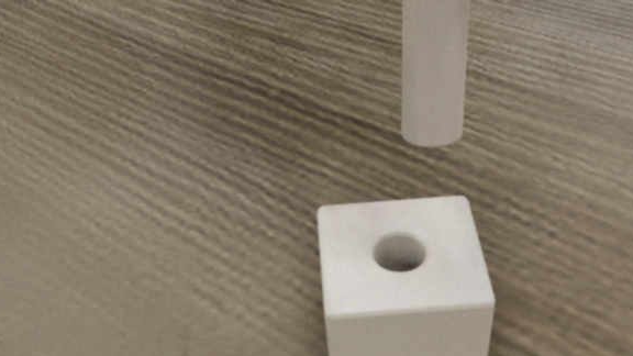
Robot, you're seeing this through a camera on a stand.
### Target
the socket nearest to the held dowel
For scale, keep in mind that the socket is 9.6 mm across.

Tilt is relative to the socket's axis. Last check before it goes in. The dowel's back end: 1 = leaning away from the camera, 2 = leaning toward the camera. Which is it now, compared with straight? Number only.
1
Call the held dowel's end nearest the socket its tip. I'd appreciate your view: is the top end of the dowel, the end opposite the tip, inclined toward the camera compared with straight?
No
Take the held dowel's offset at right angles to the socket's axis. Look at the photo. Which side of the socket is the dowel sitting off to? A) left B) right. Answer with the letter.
B
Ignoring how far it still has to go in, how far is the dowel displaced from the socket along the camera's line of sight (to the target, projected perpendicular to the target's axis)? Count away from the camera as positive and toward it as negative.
-7.5 mm
